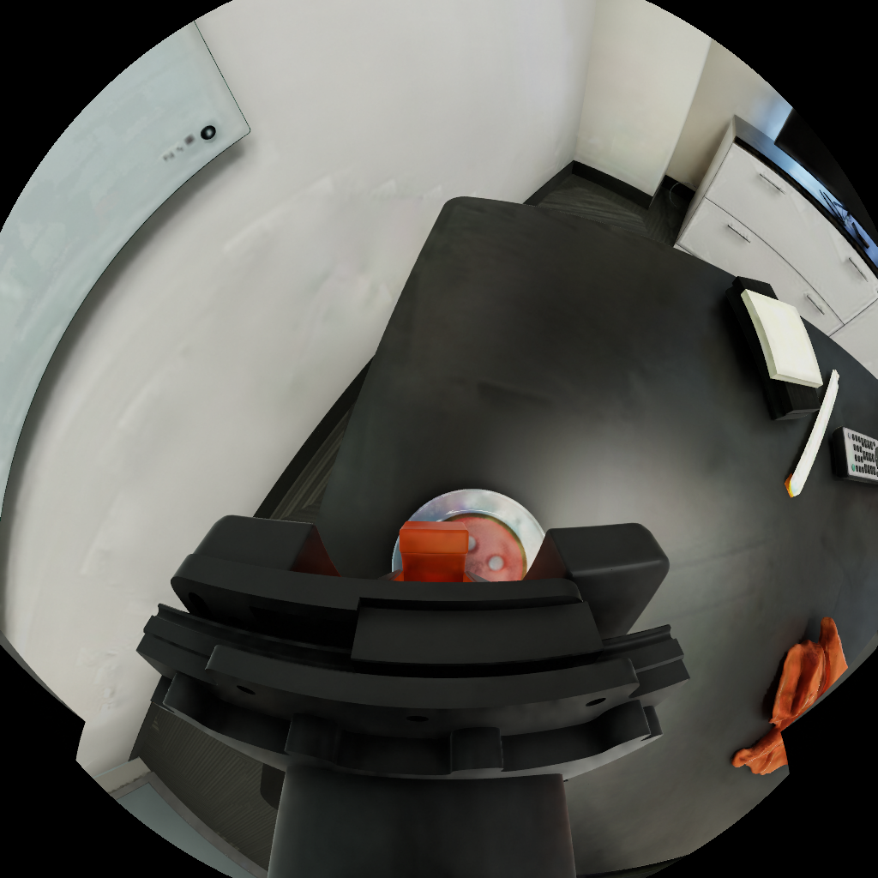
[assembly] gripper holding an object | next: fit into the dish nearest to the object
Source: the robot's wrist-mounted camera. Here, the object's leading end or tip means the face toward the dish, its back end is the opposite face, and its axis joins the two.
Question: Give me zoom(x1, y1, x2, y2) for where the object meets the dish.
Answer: zoom(270, 400, 620, 750)
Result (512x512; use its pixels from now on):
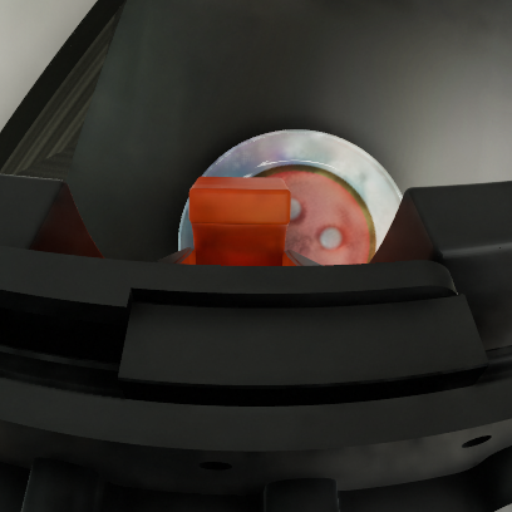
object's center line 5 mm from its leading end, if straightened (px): [237, 262]
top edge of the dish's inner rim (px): [293, 134]
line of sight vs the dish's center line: 7°

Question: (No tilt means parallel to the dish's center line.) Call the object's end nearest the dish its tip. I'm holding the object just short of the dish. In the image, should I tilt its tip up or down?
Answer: Down
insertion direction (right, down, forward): [0.11, 0.26, 0.96]

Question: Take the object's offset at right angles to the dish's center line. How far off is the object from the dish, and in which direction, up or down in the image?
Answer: 4 mm down

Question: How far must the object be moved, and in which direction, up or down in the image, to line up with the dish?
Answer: 4 mm up
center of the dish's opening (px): [294, 247]
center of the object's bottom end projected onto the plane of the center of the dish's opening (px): [241, 257]
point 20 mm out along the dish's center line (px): [294, 254]

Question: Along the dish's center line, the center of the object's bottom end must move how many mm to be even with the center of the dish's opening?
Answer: Can't tell exactly when looking along the axis: probably 1 to 21 mm. A look from the side would settle it.
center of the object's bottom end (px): [239, 260]
